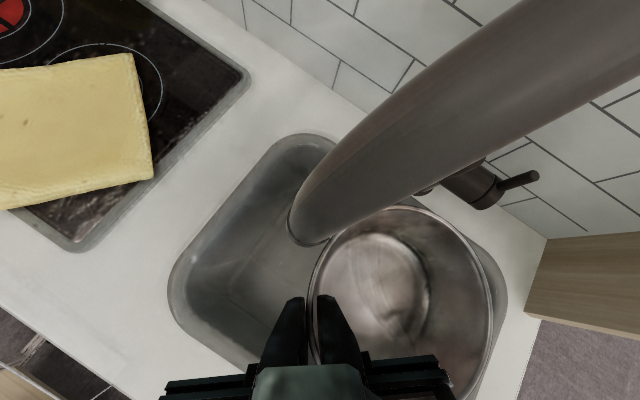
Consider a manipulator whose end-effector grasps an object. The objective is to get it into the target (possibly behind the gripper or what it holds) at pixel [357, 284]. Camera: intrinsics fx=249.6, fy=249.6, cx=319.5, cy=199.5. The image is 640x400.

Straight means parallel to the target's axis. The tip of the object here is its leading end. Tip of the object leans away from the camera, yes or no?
No

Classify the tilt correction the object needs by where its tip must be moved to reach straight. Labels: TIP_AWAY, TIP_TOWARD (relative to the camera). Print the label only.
TIP_AWAY

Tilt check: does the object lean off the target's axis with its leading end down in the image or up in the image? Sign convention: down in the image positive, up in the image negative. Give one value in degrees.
-1

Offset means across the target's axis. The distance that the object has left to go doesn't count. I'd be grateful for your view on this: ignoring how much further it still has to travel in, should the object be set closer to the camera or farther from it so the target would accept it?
closer

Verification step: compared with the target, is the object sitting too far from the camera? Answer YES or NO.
YES

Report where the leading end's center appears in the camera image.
x=371, y=292

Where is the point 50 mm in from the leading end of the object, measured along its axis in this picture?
x=407, y=307

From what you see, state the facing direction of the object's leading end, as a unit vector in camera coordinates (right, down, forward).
[-0.22, 0.19, 0.96]

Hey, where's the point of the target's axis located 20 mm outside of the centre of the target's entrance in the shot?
x=366, y=287

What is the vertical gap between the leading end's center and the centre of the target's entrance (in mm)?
5.9 mm

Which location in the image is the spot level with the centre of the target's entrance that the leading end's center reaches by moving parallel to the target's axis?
x=368, y=292

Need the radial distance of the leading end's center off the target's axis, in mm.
10.0 mm
